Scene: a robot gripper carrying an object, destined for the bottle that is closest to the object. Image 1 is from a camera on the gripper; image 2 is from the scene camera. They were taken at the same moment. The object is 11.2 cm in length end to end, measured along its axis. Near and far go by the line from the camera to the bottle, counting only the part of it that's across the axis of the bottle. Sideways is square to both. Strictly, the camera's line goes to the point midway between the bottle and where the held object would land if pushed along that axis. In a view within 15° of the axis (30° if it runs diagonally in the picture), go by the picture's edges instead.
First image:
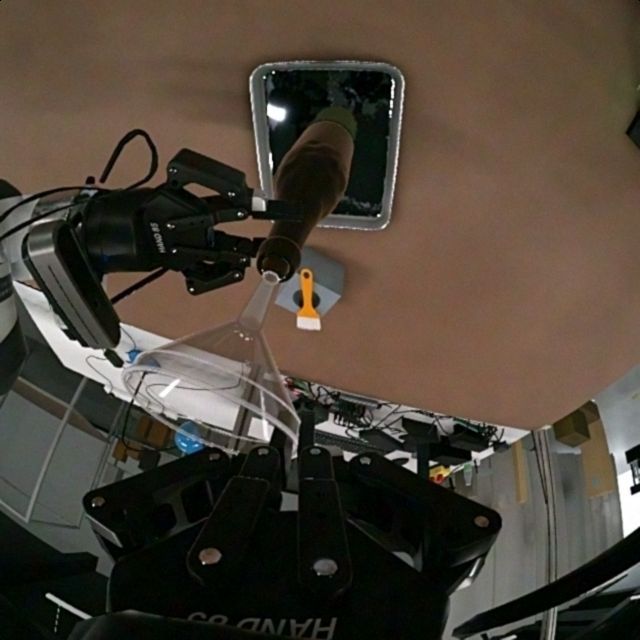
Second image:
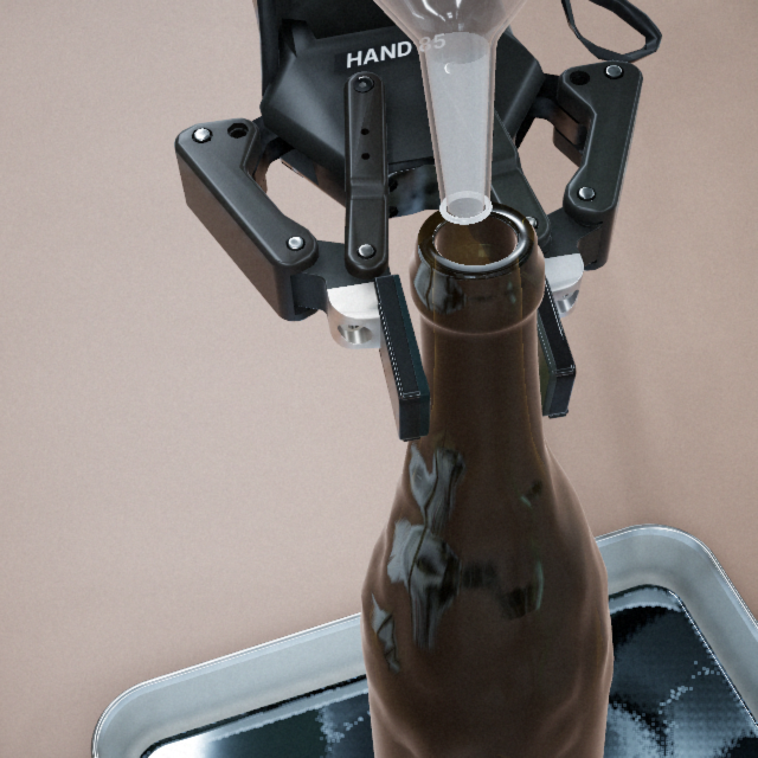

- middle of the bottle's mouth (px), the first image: (274, 268)
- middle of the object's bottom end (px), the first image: (271, 277)
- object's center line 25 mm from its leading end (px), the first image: (259, 302)
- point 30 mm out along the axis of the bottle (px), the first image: (263, 297)
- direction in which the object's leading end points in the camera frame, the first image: [0.21, -0.74, 0.64]
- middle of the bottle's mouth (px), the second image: (475, 237)
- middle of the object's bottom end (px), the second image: (466, 210)
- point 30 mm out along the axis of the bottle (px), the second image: (474, 133)
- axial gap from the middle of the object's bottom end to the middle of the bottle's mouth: 7.9 mm
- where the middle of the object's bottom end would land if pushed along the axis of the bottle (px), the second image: (466, 236)
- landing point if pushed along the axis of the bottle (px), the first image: (273, 270)
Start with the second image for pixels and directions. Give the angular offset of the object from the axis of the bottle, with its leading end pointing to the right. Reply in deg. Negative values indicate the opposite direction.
1
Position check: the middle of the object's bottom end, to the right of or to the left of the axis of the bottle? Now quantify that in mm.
2.2 mm left
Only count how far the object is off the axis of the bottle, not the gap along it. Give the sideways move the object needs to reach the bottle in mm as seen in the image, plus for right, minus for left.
+2.2 mm
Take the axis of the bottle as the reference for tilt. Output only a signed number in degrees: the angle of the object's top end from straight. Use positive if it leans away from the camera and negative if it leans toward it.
4
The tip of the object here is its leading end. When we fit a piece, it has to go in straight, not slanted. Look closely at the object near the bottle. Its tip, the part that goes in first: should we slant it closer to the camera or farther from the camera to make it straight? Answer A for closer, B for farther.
B
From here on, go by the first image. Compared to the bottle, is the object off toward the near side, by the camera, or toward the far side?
Toward the far side, 2.2 mm.
